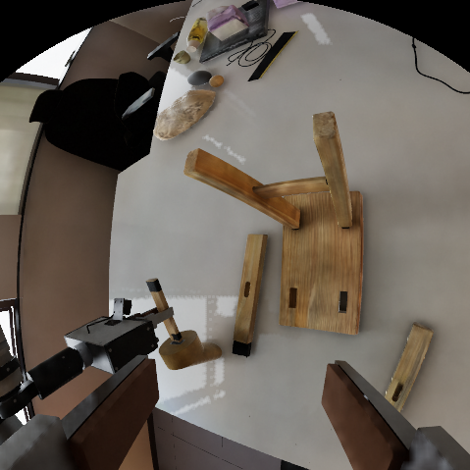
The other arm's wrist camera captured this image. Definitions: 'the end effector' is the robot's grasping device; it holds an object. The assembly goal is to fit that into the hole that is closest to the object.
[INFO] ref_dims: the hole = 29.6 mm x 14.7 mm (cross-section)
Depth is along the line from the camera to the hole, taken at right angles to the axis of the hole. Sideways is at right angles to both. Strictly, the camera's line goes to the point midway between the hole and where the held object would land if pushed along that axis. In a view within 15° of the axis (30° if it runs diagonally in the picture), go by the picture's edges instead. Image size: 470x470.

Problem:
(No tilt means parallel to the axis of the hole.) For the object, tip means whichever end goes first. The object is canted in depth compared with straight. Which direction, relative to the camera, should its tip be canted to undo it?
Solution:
Toward the camera

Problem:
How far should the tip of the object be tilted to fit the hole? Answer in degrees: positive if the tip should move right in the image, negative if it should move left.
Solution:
+3°

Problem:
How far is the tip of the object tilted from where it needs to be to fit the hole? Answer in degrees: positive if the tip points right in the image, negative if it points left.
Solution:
-3°

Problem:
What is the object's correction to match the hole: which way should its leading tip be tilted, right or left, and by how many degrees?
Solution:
Right, 3 degrees
